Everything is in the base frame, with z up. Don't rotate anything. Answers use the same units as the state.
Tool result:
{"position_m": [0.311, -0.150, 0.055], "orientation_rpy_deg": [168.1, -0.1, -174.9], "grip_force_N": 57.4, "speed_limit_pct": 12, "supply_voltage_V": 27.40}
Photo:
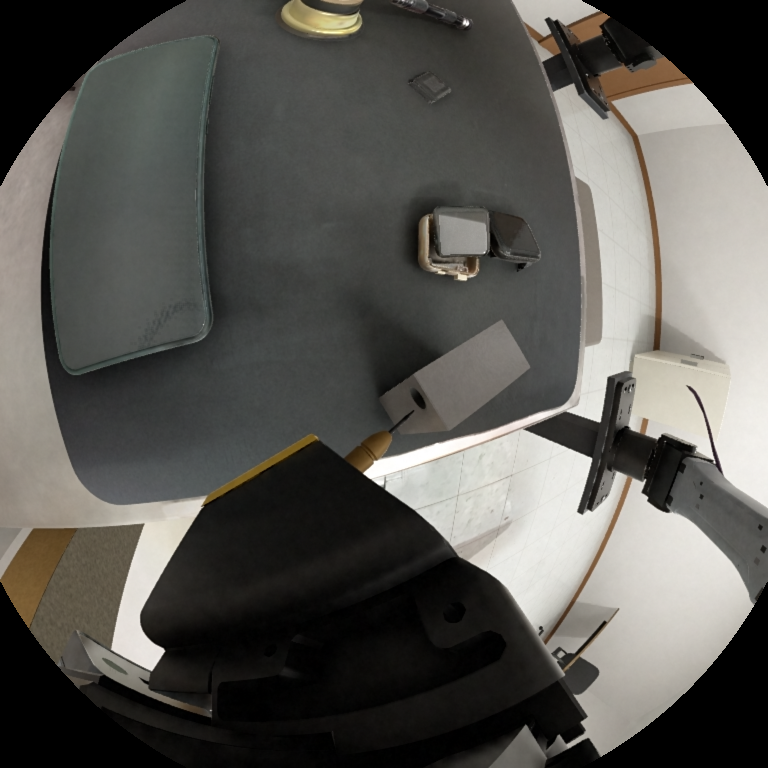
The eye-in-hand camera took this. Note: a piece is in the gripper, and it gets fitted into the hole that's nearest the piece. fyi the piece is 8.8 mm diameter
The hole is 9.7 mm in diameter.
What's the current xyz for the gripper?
[0.311, -0.150, 0.055]
